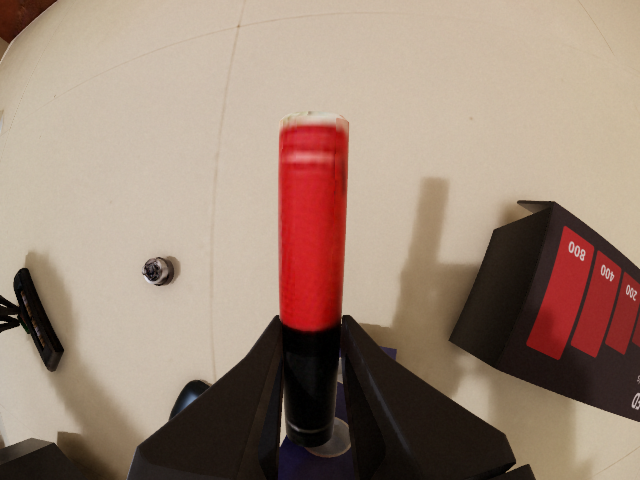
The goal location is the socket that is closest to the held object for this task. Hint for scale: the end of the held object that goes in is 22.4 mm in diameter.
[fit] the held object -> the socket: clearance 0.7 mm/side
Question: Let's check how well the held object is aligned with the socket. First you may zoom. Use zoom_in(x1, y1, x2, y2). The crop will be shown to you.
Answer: zoom_in(210, 260, 430, 480)
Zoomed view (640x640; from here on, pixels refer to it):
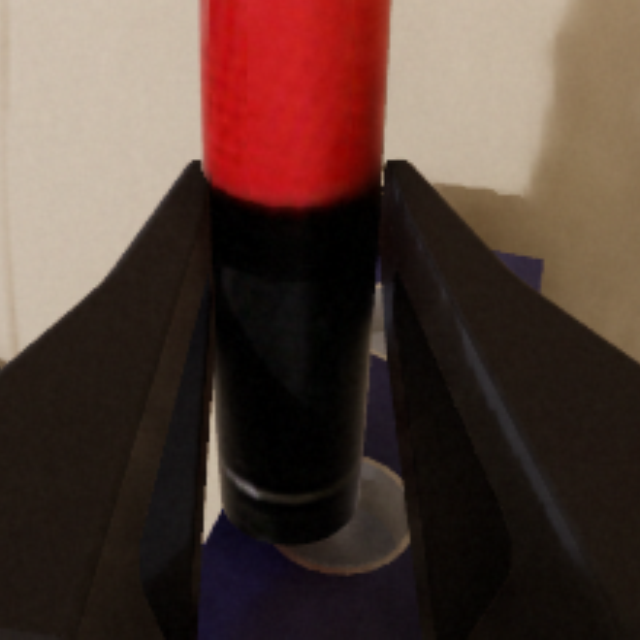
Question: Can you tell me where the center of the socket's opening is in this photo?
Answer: [339, 510]
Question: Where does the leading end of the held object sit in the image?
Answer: [289, 499]
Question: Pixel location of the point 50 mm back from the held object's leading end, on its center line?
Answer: [290, 260]
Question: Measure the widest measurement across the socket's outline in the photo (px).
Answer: 144 px
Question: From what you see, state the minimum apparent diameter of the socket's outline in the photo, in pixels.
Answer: 110 px
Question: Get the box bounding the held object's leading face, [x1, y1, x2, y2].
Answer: [221, 453, 356, 550]
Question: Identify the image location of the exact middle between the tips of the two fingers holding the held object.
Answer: [298, 194]
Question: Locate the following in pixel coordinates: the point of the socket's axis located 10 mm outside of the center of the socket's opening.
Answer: [345, 477]
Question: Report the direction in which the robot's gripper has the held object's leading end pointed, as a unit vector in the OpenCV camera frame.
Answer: [-0.02, 0.98, 0.22]
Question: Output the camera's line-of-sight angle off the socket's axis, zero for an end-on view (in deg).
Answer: 35°
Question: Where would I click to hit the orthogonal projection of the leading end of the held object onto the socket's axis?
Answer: [340, 501]
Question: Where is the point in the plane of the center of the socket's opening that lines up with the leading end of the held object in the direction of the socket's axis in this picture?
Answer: [288, 508]
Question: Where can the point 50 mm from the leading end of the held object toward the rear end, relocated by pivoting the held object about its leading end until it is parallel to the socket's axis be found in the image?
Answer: [313, 280]
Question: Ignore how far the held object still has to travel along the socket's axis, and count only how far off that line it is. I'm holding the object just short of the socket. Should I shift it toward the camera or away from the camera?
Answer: I should shift it away from the camera.
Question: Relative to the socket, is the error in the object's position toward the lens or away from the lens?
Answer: Toward the lens
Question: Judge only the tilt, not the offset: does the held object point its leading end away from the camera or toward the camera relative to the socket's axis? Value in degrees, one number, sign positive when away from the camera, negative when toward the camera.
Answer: -4
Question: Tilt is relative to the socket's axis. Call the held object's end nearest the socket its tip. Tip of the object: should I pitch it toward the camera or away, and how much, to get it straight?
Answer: Away, 4°
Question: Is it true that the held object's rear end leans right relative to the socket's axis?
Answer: no
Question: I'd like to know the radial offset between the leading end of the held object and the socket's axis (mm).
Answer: 8 mm
